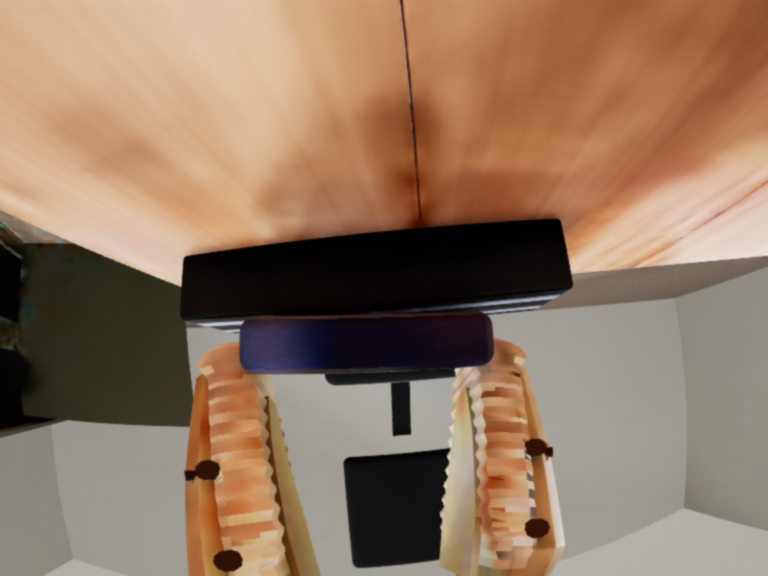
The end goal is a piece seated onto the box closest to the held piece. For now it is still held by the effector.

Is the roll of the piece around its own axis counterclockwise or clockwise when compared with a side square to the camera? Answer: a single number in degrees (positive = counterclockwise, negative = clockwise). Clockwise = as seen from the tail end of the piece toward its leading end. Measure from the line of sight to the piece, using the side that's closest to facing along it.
-3
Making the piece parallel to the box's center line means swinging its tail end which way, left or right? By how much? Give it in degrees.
right, 1°
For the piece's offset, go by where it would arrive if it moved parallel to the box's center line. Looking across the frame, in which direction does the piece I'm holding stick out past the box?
To the left.
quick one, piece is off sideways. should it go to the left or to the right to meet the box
to the right
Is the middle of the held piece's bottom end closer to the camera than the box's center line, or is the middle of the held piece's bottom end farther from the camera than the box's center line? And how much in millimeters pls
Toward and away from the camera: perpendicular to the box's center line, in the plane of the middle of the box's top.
Can't tell exactly from this view: somewhere between 37.0 mm closer and 24.0 mm closer. I'd look again from closer, or from another side.
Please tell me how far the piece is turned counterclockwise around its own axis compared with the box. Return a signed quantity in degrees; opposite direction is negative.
-12
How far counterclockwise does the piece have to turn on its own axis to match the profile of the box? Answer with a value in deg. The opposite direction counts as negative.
12
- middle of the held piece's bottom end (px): (364, 324)
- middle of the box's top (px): (372, 318)
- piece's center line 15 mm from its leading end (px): (365, 364)
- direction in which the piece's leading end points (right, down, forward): [-0.04, -0.98, 0.22]
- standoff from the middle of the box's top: 6.1 mm
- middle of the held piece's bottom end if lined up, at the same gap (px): (373, 331)
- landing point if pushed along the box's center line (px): (363, 307)
